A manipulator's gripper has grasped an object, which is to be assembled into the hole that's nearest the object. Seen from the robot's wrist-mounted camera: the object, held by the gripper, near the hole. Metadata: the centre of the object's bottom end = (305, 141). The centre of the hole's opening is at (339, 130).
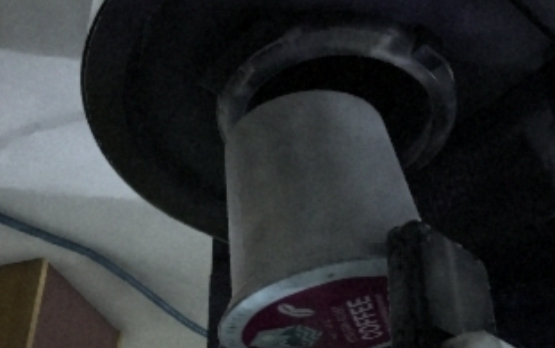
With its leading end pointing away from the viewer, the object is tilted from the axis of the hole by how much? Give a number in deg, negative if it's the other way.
-7
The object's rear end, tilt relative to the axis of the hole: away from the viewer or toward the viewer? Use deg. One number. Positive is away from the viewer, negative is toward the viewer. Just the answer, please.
7
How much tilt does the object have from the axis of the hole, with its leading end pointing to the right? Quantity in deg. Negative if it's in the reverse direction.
-7
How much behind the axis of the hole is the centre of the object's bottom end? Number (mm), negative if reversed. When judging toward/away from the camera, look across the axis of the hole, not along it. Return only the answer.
-2.6
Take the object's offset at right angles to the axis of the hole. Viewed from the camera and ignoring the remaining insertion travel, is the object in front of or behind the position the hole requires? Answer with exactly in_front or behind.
in_front
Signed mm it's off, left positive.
8.2 mm
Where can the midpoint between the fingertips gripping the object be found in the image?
(339, 293)
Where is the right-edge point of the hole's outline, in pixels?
(435, 123)
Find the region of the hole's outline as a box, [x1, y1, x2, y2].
[243, 57, 434, 190]
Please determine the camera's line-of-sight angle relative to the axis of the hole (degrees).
47 deg
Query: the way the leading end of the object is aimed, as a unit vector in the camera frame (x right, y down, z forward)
[-0.20, -0.86, 0.47]
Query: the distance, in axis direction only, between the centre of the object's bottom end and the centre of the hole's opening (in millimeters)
5.3 mm
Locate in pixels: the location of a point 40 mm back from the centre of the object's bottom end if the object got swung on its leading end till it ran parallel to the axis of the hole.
(313, 289)
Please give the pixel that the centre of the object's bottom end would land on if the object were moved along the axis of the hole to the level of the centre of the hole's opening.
(304, 125)
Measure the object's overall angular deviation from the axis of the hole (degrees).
10 deg
